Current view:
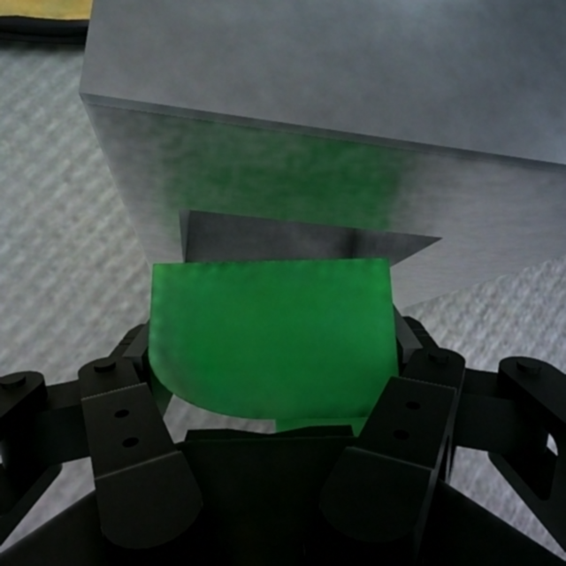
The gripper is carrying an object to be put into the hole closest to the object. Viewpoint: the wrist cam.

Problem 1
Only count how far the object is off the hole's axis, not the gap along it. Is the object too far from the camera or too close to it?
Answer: Too far from the camera, by 17 mm.
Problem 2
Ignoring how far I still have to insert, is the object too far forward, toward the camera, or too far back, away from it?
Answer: It's too far back.
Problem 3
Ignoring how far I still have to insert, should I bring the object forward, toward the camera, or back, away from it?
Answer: I should bring it forward.
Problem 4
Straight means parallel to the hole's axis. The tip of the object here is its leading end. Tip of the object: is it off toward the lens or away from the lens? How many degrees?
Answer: Away from the lens, 3°
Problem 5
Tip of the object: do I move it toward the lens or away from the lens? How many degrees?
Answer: Toward the lens, 3°
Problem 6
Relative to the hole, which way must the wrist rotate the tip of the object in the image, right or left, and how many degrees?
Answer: Right, 4 degrees
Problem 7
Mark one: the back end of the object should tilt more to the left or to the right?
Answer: left
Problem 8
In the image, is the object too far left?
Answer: Yes
